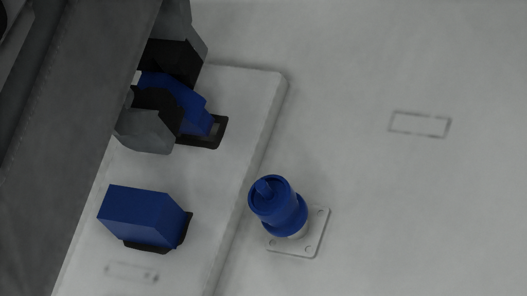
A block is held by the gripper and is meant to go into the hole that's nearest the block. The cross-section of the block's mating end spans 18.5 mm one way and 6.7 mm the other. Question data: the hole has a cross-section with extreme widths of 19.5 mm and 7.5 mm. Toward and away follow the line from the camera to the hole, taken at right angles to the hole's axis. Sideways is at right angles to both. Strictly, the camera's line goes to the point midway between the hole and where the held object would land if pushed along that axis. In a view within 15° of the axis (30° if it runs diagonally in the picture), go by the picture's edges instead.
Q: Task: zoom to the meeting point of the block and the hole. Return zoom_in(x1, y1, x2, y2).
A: zoom_in(120, 40, 240, 160)
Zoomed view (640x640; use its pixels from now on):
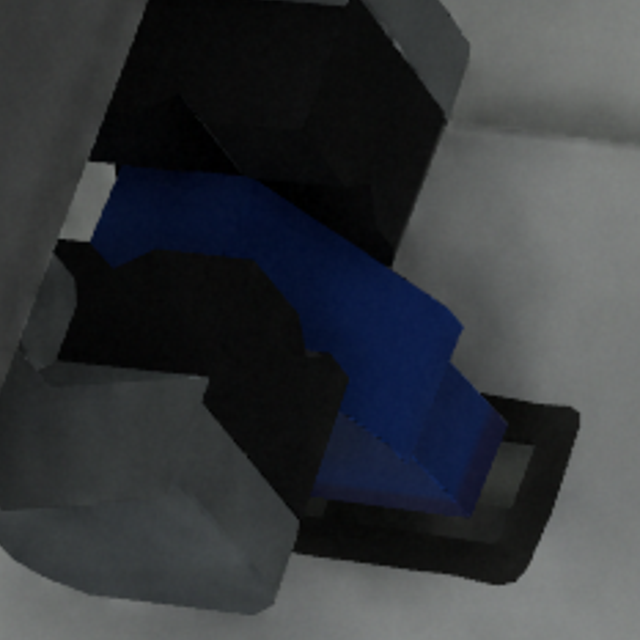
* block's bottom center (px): [365, 454]
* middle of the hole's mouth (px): [381, 472]
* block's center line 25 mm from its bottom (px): [170, 246]
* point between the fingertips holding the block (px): [276, 339]
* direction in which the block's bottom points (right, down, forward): [0.42, 0.47, 0.78]
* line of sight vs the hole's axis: 38 deg
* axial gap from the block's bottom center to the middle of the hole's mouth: 3.1 mm
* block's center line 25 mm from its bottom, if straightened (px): [199, 250]
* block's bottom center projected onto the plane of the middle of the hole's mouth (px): [384, 478]
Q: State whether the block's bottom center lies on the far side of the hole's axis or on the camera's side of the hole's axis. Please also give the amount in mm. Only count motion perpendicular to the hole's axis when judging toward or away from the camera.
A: camera's side, 0.5 mm
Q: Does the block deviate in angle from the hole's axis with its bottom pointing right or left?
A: right
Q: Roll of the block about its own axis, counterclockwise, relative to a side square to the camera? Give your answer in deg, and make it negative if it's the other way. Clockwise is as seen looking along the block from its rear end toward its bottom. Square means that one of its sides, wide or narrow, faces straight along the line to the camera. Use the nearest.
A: 31
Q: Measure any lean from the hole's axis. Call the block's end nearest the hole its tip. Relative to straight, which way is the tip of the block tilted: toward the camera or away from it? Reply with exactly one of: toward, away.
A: toward
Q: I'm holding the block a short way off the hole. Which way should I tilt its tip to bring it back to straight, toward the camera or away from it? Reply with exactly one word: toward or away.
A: away
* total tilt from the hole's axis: 5 deg
